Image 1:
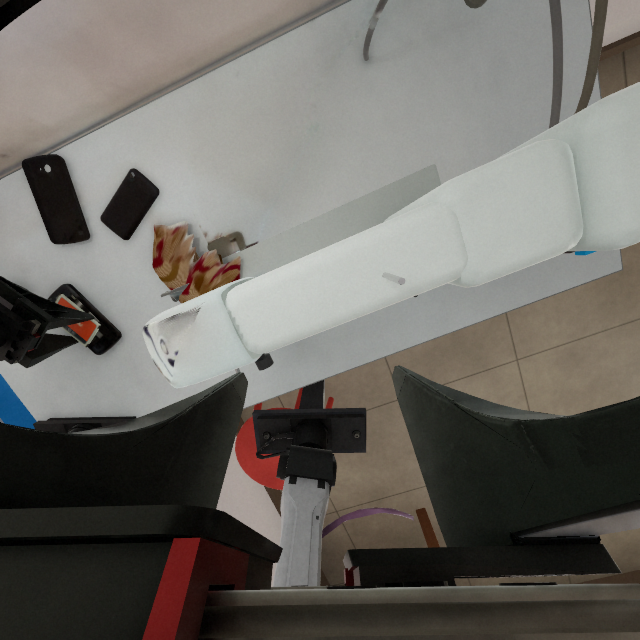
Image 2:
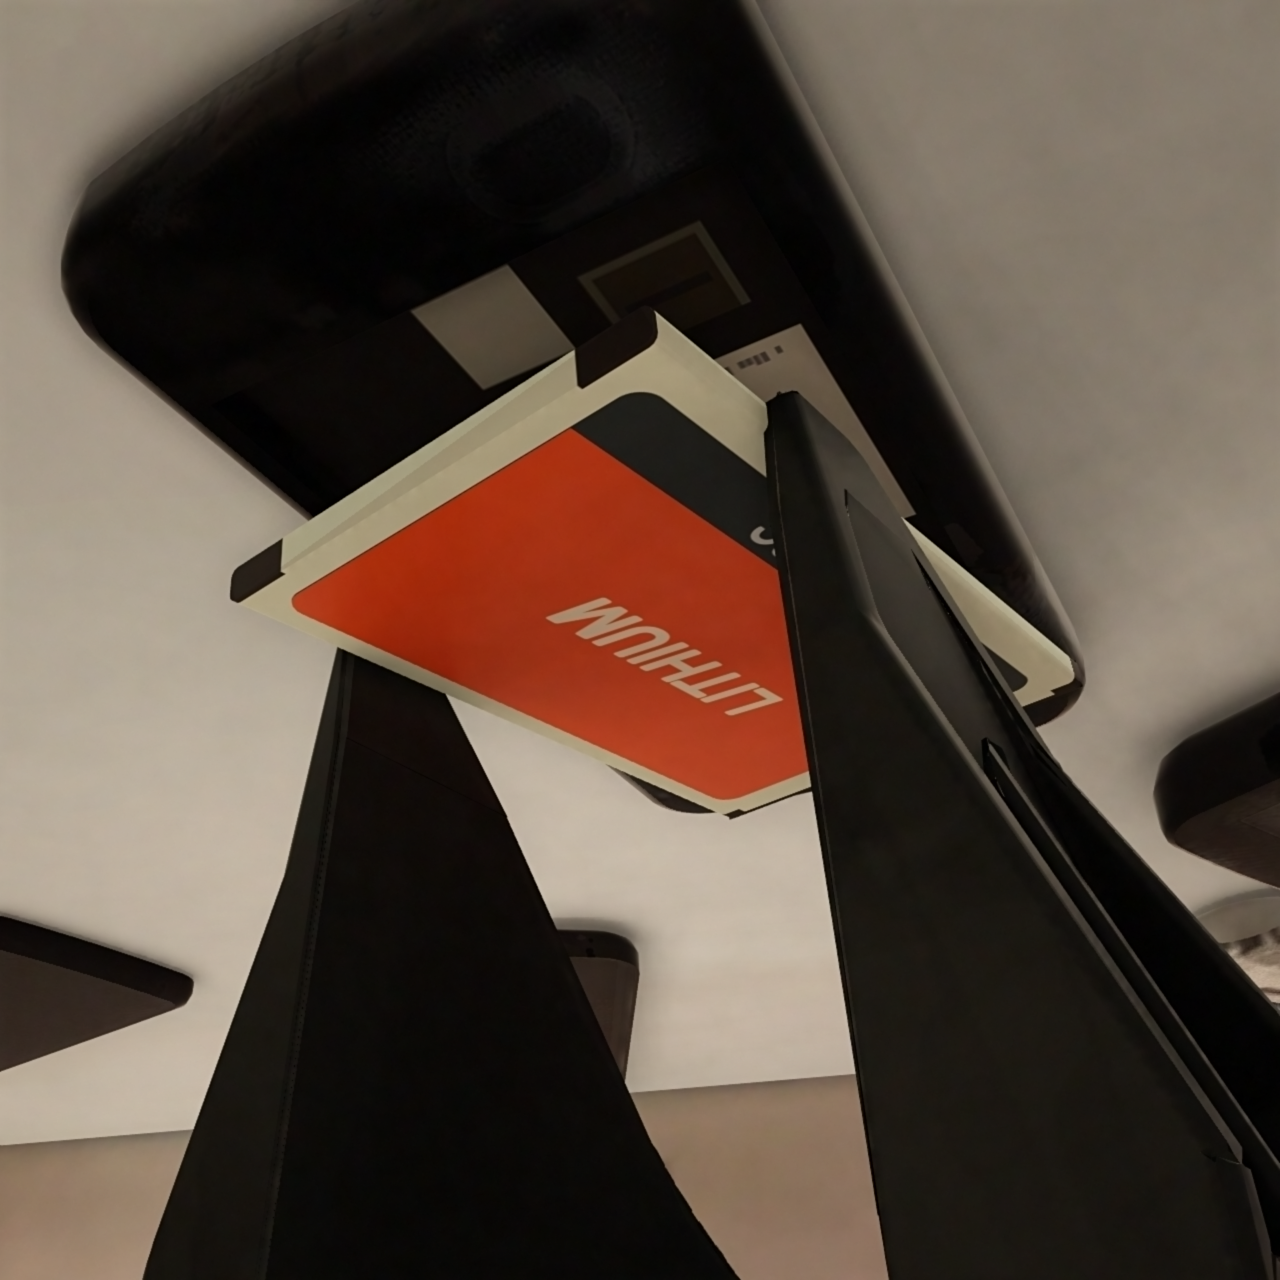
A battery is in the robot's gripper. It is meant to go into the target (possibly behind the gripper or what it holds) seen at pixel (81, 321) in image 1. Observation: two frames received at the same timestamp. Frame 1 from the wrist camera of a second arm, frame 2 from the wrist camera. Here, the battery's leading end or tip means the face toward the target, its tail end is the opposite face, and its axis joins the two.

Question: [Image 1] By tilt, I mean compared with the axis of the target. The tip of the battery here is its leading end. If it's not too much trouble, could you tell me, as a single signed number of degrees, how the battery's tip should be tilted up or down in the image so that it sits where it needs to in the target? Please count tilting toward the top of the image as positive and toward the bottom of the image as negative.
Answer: +4°

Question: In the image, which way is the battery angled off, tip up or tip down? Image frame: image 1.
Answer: Tip down

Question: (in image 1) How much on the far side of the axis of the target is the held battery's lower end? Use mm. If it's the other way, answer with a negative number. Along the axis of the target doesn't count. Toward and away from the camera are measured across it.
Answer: 2.7

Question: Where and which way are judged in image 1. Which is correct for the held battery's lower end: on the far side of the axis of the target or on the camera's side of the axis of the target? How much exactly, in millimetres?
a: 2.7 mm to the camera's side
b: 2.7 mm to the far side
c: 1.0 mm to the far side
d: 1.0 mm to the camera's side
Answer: b

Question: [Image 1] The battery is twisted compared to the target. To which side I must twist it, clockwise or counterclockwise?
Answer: Clockwise

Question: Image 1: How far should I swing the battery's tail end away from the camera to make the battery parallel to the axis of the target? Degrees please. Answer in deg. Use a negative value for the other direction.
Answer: -3

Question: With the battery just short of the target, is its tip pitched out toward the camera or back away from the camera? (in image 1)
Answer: Out toward the camera
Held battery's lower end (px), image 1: (75, 320)
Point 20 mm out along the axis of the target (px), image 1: (70, 324)
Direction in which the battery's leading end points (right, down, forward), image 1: [0.10, -0.20, 0.98]
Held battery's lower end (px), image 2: (699, 619)
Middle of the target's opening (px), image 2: (671, 548)
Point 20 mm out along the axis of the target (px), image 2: (679, 696)
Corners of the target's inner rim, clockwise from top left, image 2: (204, 404), (728, 151), (1023, 657), (638, 770)
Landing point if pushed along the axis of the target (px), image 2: (696, 571)
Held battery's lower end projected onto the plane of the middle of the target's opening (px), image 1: (78, 319)
